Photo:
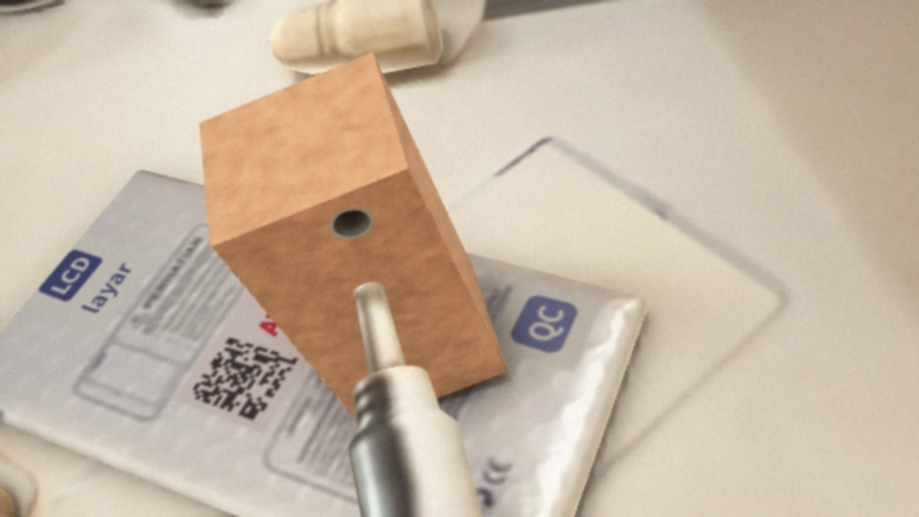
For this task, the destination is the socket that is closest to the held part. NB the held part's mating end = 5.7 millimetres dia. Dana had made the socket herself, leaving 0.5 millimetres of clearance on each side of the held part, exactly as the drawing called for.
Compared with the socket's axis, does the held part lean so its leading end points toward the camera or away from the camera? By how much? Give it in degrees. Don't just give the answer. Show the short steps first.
Leading end at [368, 290]
30 mm back along its center line: [408, 462]
If it were straight, that would be at [405, 447]
The difference has a component of 18.4 px away from the camera
At about 3.35 px/mm, that's 18.4 / 3.35 = 5.5 mm
Its rear end leans asin(5.5 / 30) = 11° that way, so its leading end points toward the camera
Answer: 11° toward

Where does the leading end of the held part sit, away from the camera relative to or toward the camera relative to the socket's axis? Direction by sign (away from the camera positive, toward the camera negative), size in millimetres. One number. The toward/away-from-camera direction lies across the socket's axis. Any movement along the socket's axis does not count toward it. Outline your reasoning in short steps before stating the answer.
Leading end at [368, 290], socket at [351, 223]
Gap along the axis ≈ 19.9 mm
Pushed straight in, it lands at [349, 206]
Its miss has a component of 17.1 px toward the camera
Scale that way ≈ 3.86 px/mm
Offset = 17.1 / 3.86 = 4.4 mm
Answer: -4.4

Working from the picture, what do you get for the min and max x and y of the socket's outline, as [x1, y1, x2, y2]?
[333, 210, 370, 236]

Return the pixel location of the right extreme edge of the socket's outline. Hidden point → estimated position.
[369, 219]

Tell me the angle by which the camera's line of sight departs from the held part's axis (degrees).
61

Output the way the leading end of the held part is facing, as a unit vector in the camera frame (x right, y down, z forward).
[-0.25, -0.84, 0.49]
